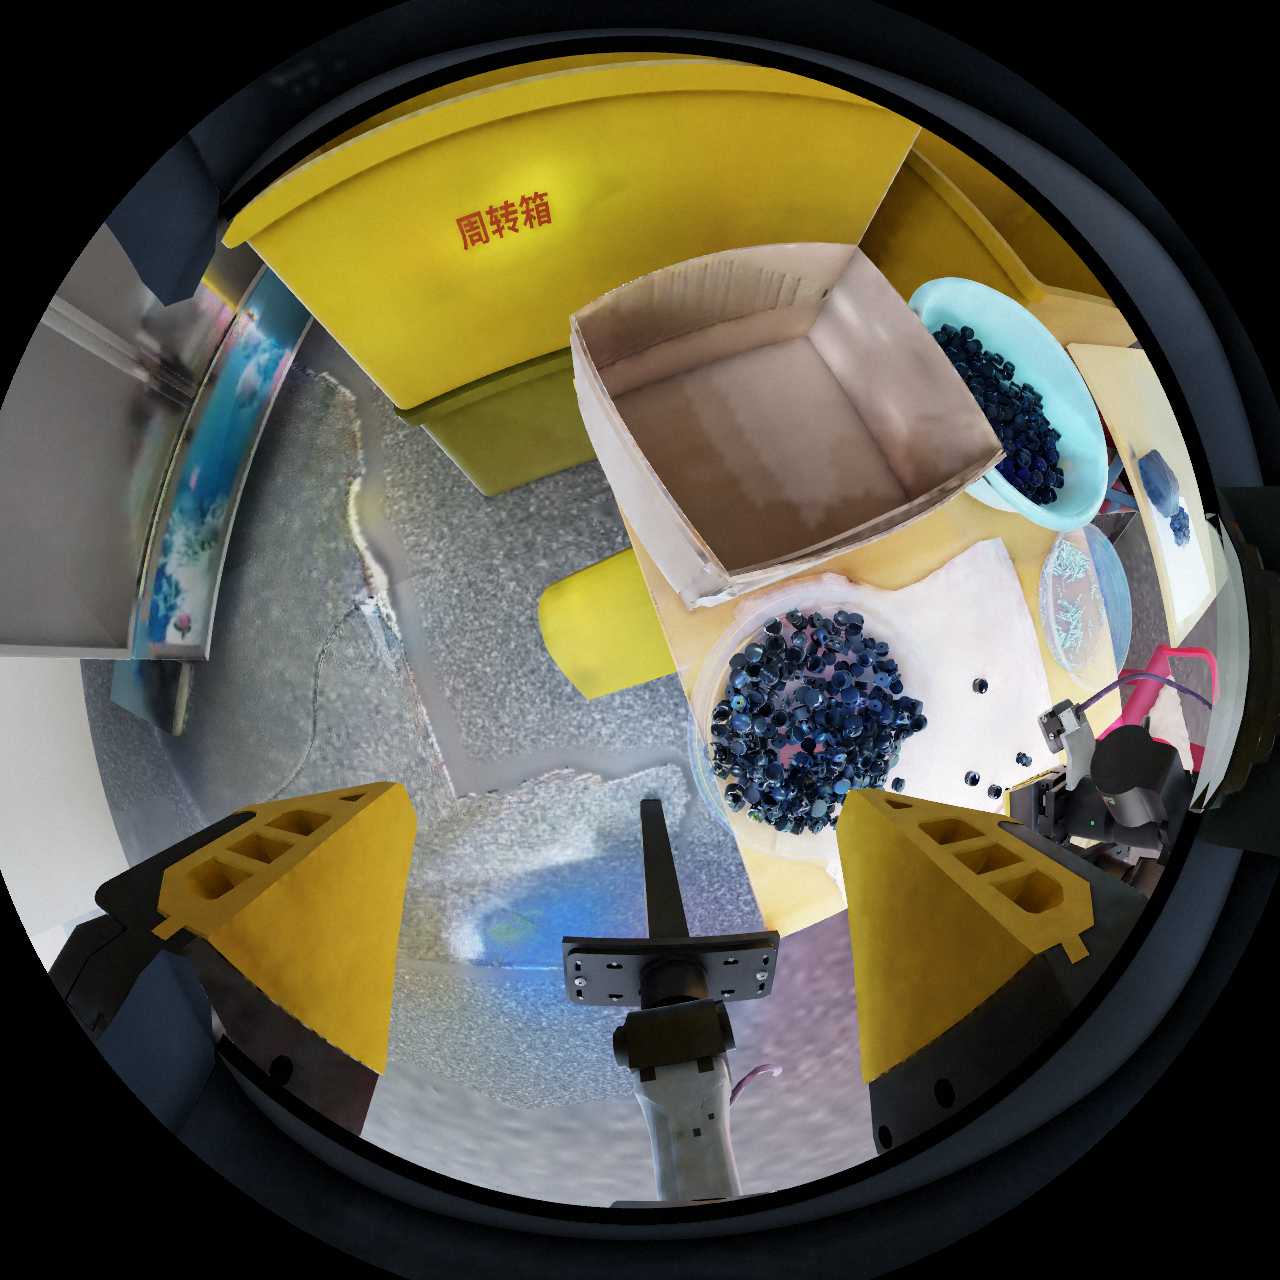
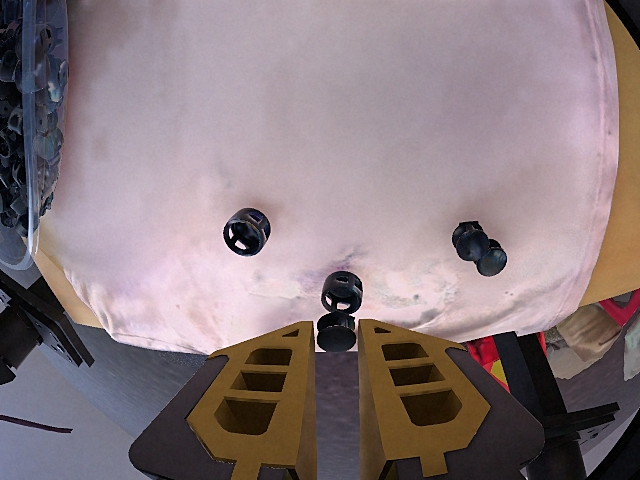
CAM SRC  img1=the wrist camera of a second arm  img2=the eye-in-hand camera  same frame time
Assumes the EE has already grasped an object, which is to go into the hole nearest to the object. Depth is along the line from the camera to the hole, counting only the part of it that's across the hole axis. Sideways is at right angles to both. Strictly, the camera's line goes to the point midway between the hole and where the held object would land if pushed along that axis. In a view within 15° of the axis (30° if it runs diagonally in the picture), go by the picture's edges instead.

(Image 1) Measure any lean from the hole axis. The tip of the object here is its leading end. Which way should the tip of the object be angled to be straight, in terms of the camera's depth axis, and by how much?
Away from the camera, 6°

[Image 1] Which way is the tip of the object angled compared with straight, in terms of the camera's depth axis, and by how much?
Toward the camera, 6°

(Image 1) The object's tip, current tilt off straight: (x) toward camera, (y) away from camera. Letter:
x

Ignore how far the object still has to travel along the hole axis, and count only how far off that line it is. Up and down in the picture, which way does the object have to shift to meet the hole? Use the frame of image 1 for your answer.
Down

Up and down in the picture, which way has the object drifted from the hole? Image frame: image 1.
Up

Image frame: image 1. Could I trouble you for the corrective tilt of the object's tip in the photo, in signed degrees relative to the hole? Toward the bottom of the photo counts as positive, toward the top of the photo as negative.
-4°

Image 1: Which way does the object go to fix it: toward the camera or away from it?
Away from the camera, 1.9 mm.
